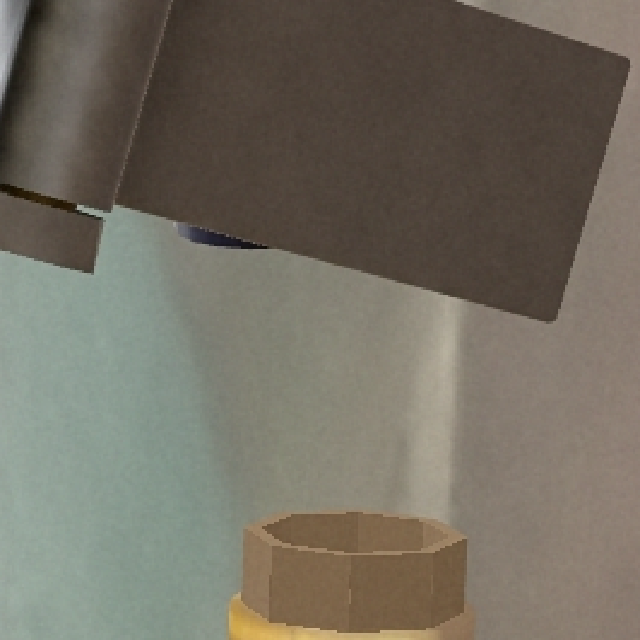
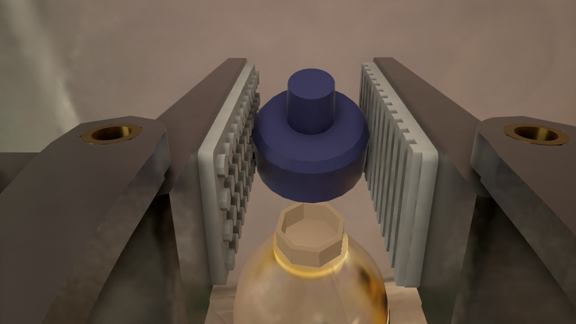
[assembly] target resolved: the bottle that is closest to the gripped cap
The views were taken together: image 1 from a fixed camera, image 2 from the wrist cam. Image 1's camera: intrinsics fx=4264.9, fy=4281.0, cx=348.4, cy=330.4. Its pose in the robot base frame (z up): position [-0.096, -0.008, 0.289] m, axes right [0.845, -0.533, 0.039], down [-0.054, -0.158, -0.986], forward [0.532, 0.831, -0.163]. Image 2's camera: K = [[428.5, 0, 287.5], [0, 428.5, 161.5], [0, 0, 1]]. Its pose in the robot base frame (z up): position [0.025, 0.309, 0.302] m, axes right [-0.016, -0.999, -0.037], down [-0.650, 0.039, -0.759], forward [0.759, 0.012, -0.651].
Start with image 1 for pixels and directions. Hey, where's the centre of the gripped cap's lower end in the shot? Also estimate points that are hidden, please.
[317, 212]

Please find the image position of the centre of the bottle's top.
[355, 532]

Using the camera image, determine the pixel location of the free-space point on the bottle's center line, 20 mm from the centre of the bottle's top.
[364, 309]

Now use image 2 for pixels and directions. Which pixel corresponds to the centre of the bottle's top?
[310, 224]

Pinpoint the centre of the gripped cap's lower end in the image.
[309, 158]

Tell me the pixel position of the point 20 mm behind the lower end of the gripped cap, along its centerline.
[311, 91]

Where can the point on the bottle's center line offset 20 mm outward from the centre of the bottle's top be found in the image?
[310, 171]

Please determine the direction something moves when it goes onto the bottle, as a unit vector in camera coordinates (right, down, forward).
[0.04, 0.76, 0.65]

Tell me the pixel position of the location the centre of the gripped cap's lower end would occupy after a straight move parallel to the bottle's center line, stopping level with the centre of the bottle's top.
[310, 238]

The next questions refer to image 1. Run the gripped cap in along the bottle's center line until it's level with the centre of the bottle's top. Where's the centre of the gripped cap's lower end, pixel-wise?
[304, 535]

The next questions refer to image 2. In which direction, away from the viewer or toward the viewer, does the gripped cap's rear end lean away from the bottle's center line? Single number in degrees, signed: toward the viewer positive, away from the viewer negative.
10

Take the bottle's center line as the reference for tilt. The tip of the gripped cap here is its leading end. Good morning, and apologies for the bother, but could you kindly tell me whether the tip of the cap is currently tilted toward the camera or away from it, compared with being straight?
Away

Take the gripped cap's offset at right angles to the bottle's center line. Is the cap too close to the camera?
Yes.

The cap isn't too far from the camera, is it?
No, it isn't.
